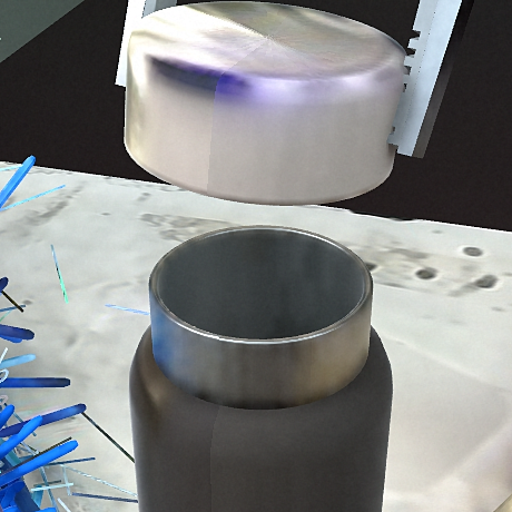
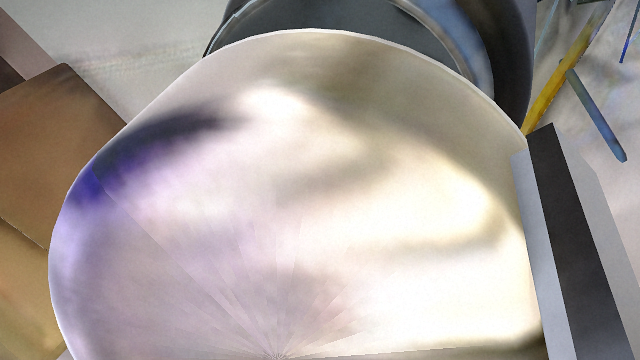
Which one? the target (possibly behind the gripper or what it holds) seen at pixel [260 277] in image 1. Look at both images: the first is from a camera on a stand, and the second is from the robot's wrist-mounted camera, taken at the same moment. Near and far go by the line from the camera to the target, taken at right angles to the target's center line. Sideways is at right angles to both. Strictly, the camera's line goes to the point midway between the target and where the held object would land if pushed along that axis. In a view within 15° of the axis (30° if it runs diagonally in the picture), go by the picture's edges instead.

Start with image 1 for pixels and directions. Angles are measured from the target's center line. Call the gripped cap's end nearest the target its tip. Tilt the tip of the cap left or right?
Right

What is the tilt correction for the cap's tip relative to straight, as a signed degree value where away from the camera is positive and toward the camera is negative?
+2°

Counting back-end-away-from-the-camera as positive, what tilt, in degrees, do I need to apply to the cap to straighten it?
-2 degrees

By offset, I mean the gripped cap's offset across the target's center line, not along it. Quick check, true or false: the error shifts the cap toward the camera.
False

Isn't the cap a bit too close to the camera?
No
